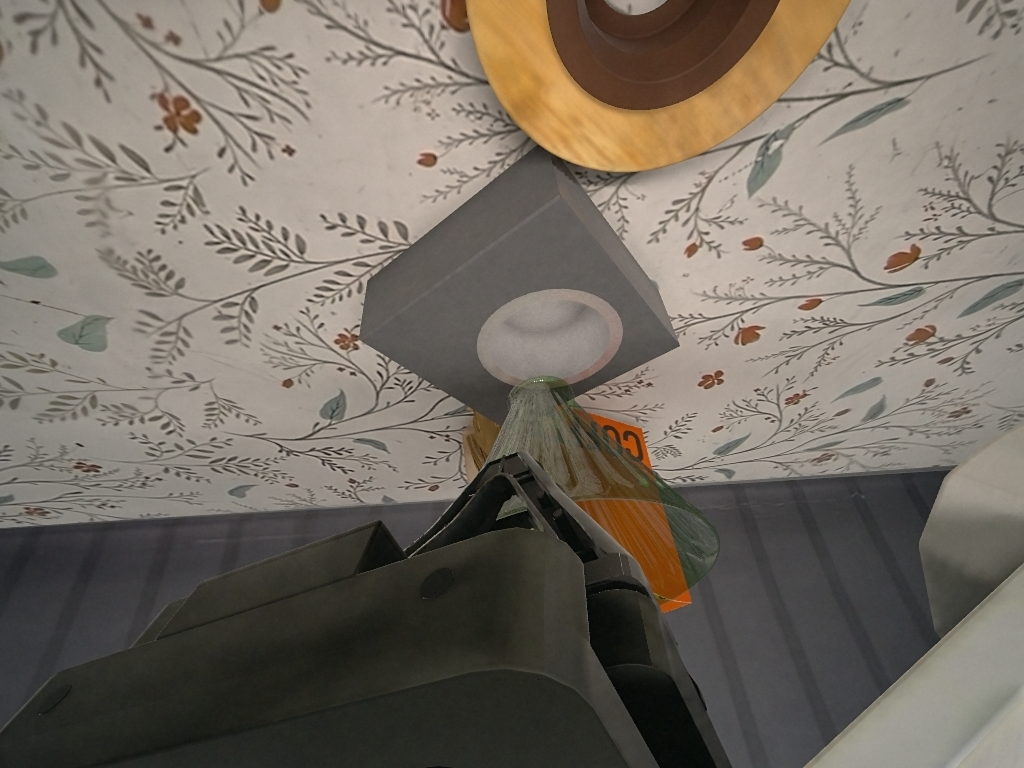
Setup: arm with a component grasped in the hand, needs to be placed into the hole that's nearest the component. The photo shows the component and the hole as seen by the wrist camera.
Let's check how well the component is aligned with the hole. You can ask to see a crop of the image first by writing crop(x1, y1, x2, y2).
crop(430, 270, 720, 560)
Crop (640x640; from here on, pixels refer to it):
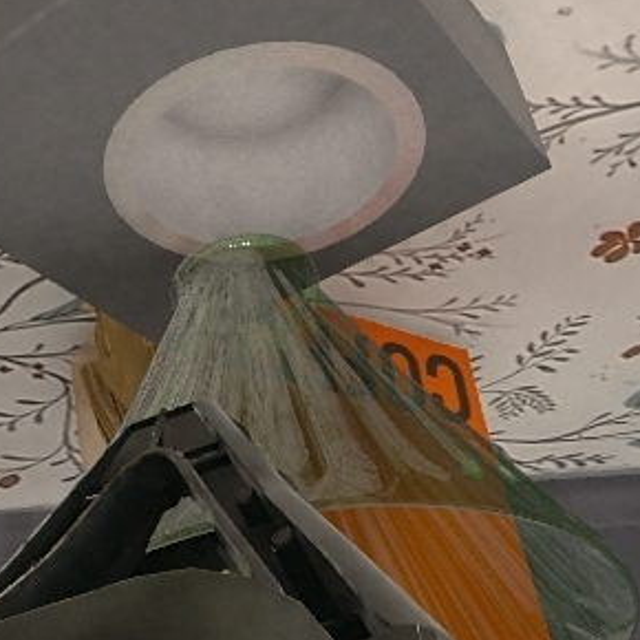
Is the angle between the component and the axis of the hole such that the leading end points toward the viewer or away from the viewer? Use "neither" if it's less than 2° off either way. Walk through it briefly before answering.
If it were straight, the component would be seen about 55° from end-on
It's seen about 47° from end-on
Its back end leans 55 - 47 = 8° toward the viewer, so its leading end points away from the viewer
Answer: Away
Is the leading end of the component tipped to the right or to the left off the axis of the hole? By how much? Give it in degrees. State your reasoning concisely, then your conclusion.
Leading end at (243, 284)
30 mm back along its center line: (264, 403)
If it were straight, that would be at (262, 415)
The difference has a component of 3.9 px to the right
At about 5.46 px/mm, that's 3.9 / 5.46 = 0.7 mm
Its back end leans asin(0.7 / 30) = 1° that way, so its leading end points to the left
Answer: 1° left
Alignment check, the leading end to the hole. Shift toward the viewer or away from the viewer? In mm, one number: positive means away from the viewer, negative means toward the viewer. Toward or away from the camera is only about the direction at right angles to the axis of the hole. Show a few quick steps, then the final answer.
Leading end at (243, 284), hole at (264, 164)
Gap along the axis ≈ 12.6 mm
Pushed straight in, it lands at (236, 235)
Its miss has a component of 65.0 px away from the viewer
Scale that way ≈ 3.18 px/mm
Offset = 65.0 / 3.18 = 20.4 mm
Answer: -20.4
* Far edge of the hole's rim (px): (275, 244)
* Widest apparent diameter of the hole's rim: 268 px
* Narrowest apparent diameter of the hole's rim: 177 px
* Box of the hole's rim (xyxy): [132, 65, 396, 246]
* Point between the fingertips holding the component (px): (191, 464)
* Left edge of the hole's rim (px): (133, 186)
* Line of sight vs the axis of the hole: 49°
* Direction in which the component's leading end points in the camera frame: [-0.08, -0.70, 0.71]
